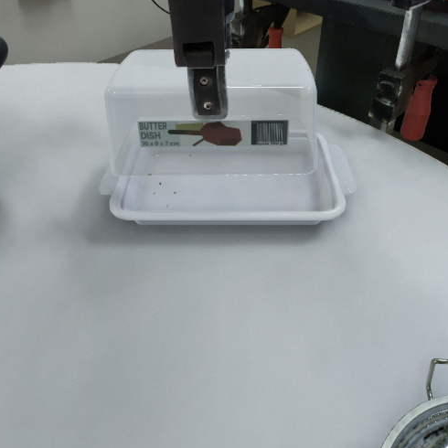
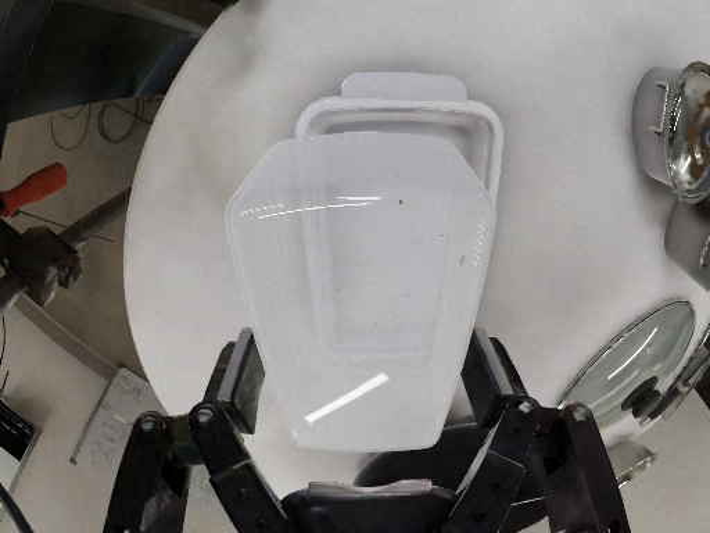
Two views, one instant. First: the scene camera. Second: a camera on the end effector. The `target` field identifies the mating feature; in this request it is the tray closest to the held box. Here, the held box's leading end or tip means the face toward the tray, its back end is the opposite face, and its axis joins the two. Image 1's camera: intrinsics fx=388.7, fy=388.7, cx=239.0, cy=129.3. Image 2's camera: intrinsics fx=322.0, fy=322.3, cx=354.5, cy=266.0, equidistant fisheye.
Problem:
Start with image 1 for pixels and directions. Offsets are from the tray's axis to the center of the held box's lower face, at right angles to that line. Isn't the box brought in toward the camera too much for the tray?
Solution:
No
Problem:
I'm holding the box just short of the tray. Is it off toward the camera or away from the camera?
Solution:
It's off away from the camera.
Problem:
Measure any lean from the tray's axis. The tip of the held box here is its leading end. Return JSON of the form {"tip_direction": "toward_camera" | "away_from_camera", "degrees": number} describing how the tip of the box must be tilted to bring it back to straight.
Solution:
{"tip_direction": "away_from_camera", "degrees": 4}
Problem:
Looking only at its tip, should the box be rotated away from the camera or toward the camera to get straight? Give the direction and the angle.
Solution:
Away from the camera, 4°
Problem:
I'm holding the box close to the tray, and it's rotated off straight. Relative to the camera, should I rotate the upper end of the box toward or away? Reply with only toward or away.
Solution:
toward
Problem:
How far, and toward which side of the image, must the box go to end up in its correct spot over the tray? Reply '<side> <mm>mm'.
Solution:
right 9.0mm
